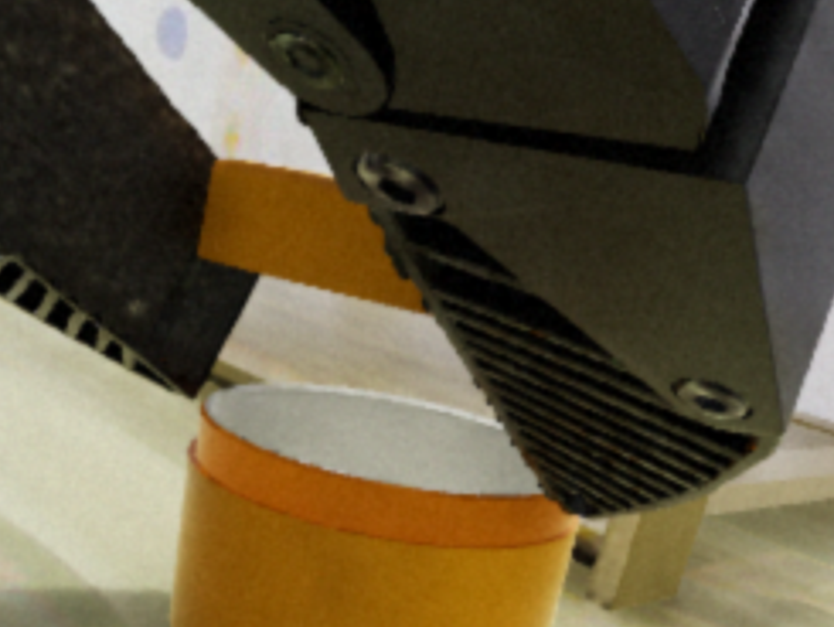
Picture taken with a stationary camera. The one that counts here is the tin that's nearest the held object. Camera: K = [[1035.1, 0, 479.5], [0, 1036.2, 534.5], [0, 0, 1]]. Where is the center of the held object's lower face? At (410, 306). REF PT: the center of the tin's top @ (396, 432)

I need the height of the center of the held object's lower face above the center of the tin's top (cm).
1.65
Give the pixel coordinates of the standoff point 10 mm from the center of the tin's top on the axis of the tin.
(410, 357)
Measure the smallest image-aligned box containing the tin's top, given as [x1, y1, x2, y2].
[201, 382, 583, 497]
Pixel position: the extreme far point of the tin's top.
(402, 395)
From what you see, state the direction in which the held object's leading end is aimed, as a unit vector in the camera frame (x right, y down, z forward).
[-0.23, 0.95, 0.21]
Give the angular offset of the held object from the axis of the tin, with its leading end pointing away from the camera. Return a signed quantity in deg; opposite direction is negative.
-5
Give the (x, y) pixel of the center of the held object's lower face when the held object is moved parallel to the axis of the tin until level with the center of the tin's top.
(387, 434)
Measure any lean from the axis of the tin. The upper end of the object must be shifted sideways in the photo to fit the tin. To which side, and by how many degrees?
Left, 2°
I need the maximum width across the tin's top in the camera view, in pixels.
387
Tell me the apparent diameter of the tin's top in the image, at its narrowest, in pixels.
90
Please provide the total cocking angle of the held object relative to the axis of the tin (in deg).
6
